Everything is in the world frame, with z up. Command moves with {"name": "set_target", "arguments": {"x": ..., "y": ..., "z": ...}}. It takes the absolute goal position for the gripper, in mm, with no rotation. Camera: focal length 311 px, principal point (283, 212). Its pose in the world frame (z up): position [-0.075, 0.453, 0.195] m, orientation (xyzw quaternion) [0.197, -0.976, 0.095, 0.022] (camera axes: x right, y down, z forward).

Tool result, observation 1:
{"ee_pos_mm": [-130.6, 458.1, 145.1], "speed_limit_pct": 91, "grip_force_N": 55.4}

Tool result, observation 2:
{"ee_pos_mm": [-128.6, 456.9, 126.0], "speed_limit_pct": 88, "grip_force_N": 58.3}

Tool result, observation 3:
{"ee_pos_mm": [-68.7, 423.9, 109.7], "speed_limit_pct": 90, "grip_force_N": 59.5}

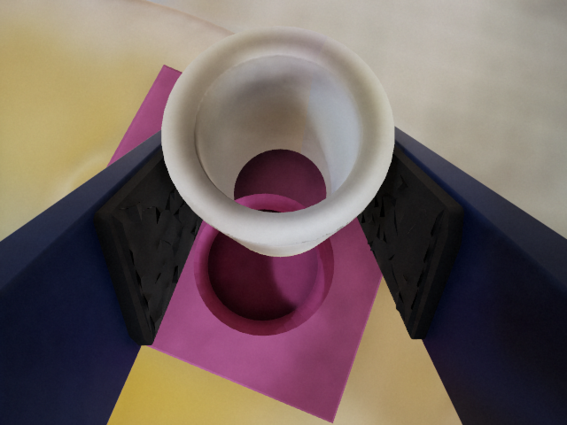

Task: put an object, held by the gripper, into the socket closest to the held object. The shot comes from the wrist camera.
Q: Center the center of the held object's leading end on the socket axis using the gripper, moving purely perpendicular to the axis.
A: {"name": "set_target", "arguments": {"x": -73.0, "y": 446.5, "z": 109.7}}
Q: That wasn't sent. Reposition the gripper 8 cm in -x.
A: {"name": "set_target", "arguments": {"x": -148.7, "y": 423.9, "z": 109.7}}
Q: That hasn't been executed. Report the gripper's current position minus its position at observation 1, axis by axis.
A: [61.9, -34.2, -35.4]
